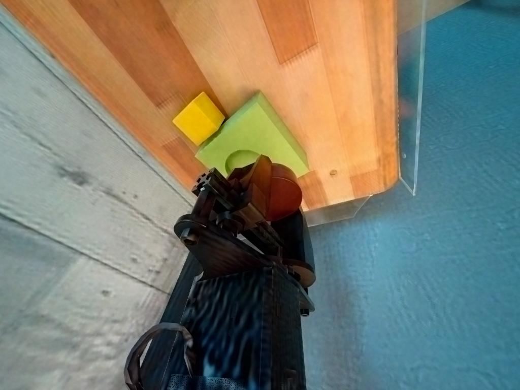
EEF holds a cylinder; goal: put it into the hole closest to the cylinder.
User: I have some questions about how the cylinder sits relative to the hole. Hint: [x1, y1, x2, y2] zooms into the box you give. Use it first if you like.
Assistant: [160, 80, 350, 270]
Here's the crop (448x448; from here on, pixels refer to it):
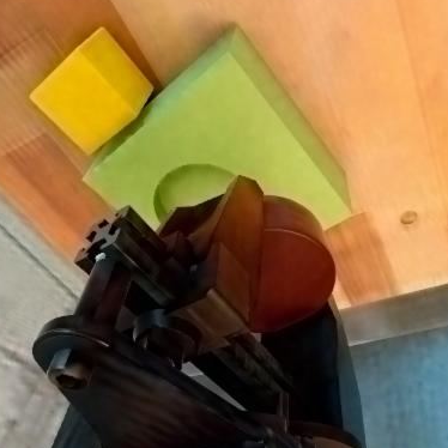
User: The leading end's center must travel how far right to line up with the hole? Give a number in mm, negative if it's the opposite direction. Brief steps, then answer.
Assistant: Leading end at (259, 250), hole at (204, 209)
Gap along the axis ≈ 41.3 mm
Pushed straight in, it lands at (264, 179)
Its miss has a component of 54.5 px right
Scale that way ≈ 2.54 px/mm
Offset = 54.5 / 2.54 = 21.5 mm
So: -21.5
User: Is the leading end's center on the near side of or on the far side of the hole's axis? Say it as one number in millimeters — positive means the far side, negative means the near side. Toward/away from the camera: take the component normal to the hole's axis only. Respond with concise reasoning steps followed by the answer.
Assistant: Leading end at (259, 250), hole at (204, 209)
Gap along the axis ≈ 41.3 mm
Pushed straight in, it lands at (264, 179)
Its miss has a component of 39.8 px to the near side
Scale that way ≈ 2.14 px/mm
Offset = 39.8 / 2.14 = 18.6 mm
So: -18.6
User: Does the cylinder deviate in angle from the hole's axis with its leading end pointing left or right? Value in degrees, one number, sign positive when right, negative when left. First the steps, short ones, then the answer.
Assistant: Leading end at (259, 250)
10 mm back along its center line: (262, 271)
If it were straight, that would be at (257, 272)
The difference has a component of 4.4 px right
At about 3.4 px/mm, that's 4.4 / 3.4 = 1.3 mm
Its rear end leans asin(1.3 / 10) = 7° that way, so its leading end points left
So: -7
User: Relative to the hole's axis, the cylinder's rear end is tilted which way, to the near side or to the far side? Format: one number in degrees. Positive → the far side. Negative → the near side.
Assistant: -4
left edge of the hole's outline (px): (153, 200)
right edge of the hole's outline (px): (255, 218)
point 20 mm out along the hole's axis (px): (196, 240)
